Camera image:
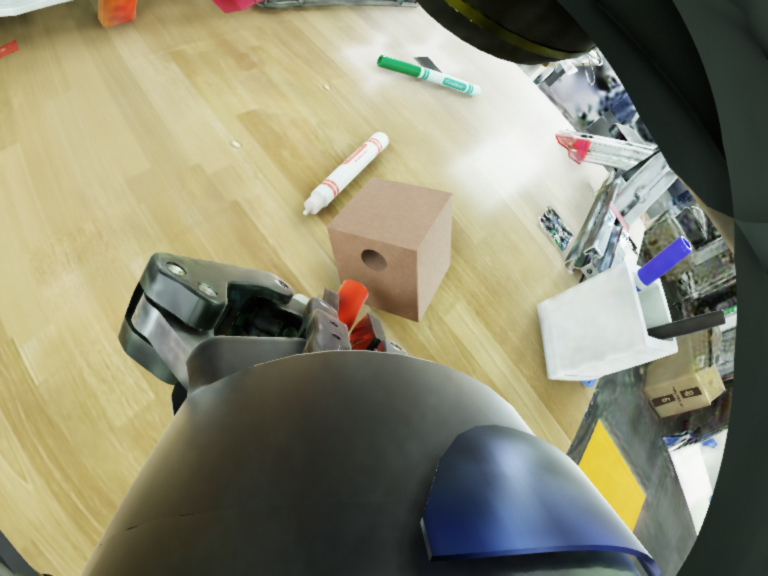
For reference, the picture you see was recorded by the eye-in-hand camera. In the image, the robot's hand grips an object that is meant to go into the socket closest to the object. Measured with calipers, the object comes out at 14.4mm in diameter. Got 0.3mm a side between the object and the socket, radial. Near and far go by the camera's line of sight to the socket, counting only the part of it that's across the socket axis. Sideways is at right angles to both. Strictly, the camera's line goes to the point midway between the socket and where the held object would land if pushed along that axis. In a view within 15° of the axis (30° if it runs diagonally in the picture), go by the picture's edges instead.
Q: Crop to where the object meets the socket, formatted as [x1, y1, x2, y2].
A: [300, 210, 430, 340]
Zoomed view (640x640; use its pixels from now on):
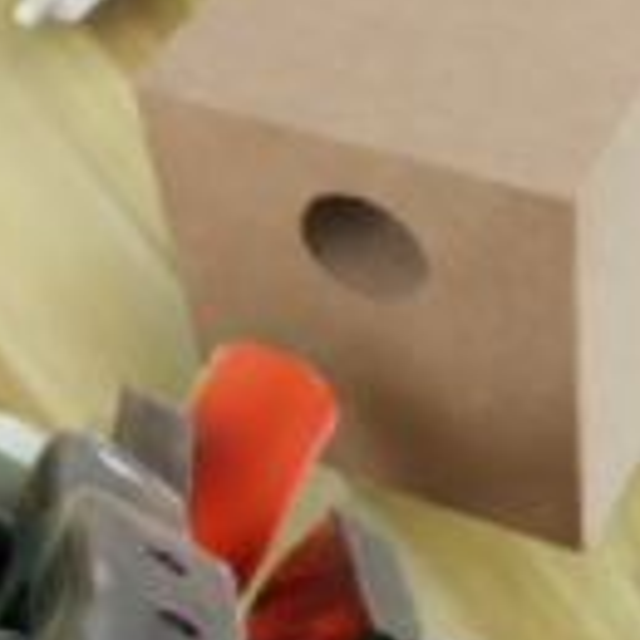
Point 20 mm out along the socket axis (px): (270, 380)

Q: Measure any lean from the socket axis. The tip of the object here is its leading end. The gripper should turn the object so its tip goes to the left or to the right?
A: So the tip goes to the right.
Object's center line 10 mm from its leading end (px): (234, 462)
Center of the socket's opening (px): (363, 249)
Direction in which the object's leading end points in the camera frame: [0.40, -0.79, 0.47]
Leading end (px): (276, 384)

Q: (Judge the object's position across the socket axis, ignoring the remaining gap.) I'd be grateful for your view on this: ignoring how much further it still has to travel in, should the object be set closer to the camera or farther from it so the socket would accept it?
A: closer

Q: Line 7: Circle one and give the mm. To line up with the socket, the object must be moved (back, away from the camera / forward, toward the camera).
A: Forward, toward the camera, 8.7 mm
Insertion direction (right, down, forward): [0.45, -0.69, 0.57]

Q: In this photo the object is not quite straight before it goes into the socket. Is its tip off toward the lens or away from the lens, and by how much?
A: Toward the lens, 5.8°

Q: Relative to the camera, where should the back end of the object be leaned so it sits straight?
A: Toward the camera
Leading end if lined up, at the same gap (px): (296, 343)
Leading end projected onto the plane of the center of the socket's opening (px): (341, 292)
